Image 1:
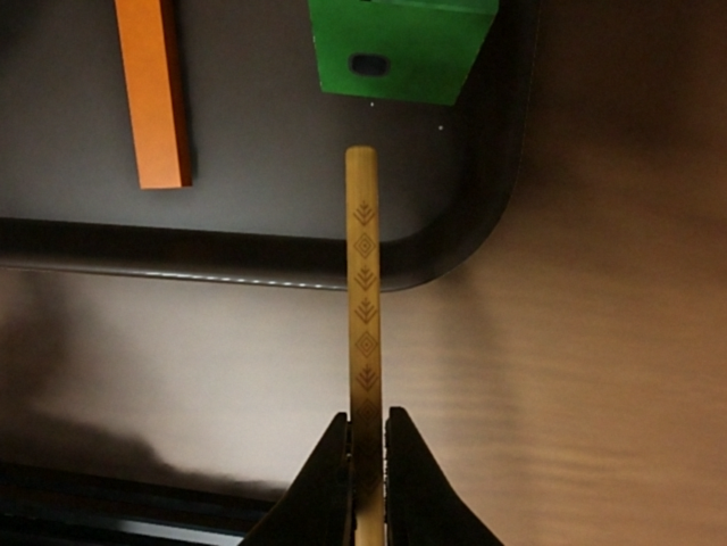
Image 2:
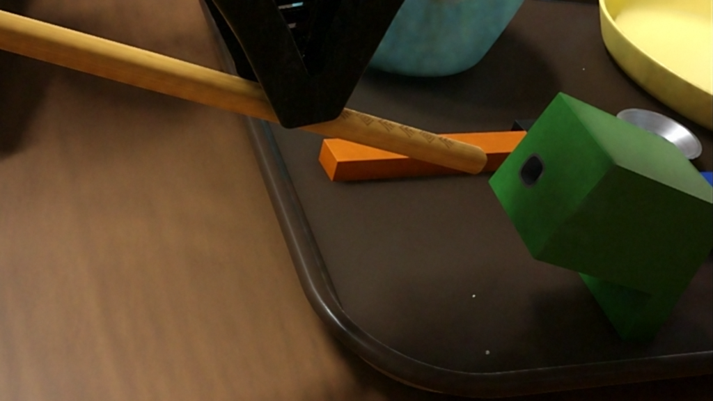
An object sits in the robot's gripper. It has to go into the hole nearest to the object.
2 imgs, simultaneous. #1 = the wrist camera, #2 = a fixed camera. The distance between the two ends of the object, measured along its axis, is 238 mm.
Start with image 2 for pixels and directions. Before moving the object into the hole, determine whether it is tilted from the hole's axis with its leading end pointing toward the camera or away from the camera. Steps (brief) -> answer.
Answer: Leading end at (479, 161)
50 mm back along its center line: (335, 121)
If it were straight, that would be at (328, 106)
The difference has a component of 9.9 px toward the camera
At about 1.88 px/mm, that's 9.9 / 1.88 = 5.3 mm
Its rear end leans asin(5.3 / 50) = 6° that way, so its leading end points away from the camera
=> away
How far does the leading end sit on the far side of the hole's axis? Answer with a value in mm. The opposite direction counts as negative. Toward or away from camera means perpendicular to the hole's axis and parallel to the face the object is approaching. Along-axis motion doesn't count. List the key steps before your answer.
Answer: Image 2: leading end at (479, 161), hole at (531, 170)
Image 1: leading end at (361, 149), hole at (369, 65)
Let g be the gap along the axis, d the offset away from image 2's camera, and s the offset downward in image 2
s ≈ 2.6 mm
In image 2 it looks 14.4 mm out along the axis: 0.75 g + 0.66 d = 14.4
In image 1 it looks 0.2 mm across the axis (right is positive): -0.88 d + 0.47 s = 0.2
Solving: g = 18.2 mm, d = 1.2 mm
=> 1.2
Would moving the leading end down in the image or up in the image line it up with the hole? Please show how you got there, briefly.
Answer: Leading end at (479, 161), hole at (531, 170)
Gap along the axis ≈ 18.2 mm
Pushed straight in, it lands at (525, 178)
Its miss has a component of 9.2 px down in the image
Scale that way ≈ 3.47 px/mm
Offset = 9.2 / 3.47 = 2.7 mm
=> up
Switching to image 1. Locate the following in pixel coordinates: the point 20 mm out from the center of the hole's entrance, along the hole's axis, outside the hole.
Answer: (359, 152)
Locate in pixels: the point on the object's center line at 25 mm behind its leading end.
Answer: (363, 260)
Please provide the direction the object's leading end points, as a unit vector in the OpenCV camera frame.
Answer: [-0.02, -1.00, 0.09]
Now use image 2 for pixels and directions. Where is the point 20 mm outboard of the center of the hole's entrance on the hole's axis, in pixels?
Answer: (479, 151)
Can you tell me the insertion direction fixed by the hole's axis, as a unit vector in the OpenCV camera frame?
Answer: [0.82, 0.25, 0.51]
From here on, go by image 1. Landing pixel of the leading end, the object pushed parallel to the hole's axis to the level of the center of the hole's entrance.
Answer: (369, 72)
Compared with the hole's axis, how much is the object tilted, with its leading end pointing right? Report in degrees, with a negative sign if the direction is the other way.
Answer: -7
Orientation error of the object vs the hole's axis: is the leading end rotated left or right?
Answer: left
